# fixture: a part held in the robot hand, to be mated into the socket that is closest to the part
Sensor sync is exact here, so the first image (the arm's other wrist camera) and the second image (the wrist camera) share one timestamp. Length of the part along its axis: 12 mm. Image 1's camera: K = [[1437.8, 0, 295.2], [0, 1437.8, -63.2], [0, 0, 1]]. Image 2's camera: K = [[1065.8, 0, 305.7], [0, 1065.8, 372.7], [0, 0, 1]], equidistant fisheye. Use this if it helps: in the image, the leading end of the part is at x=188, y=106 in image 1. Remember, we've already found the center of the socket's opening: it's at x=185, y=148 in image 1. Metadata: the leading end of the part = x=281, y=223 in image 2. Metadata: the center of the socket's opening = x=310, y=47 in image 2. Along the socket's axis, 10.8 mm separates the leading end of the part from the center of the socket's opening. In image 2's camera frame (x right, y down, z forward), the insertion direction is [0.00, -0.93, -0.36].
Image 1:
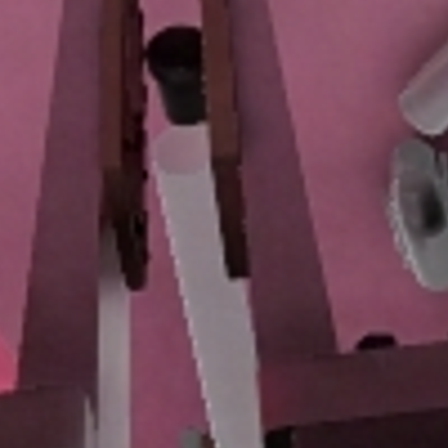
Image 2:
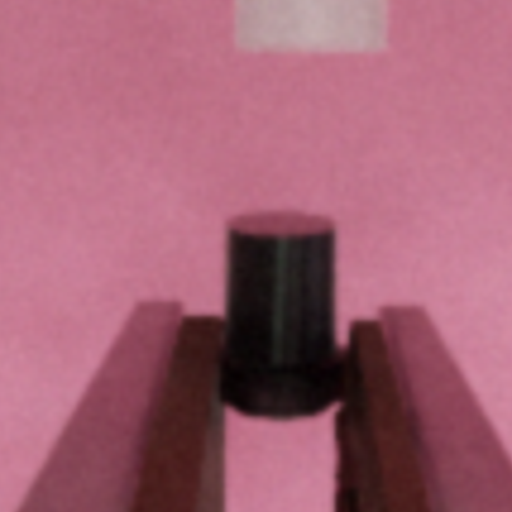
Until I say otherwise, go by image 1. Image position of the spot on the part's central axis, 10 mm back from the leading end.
x=179, y=54
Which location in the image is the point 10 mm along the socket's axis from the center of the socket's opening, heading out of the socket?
x=175, y=99
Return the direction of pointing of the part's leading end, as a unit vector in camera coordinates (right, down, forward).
[0.07, 0.75, 0.66]
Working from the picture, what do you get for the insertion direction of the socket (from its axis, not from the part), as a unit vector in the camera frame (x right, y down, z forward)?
[0.08, 0.75, 0.65]
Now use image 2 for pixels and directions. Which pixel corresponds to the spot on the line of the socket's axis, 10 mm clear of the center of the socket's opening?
x=309, y=202
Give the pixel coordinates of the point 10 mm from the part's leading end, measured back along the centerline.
x=280, y=372
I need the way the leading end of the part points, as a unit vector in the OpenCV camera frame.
[0.01, -0.93, -0.36]
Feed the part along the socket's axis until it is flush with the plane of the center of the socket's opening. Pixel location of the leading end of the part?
x=280, y=50
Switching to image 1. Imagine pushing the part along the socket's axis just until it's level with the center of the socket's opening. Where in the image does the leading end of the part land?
x=199, y=160
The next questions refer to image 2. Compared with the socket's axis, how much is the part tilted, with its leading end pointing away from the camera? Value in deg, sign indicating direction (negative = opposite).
+0.3
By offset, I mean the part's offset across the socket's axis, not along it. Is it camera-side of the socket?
Yes.
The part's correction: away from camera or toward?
Away from the camera.
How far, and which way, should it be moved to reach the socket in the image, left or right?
1.8 mm right
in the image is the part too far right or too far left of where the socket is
too far left
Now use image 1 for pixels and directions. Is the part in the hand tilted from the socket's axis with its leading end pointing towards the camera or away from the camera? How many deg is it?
Away, 0.3°
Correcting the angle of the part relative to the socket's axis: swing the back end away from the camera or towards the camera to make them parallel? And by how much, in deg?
Away, 0.3°
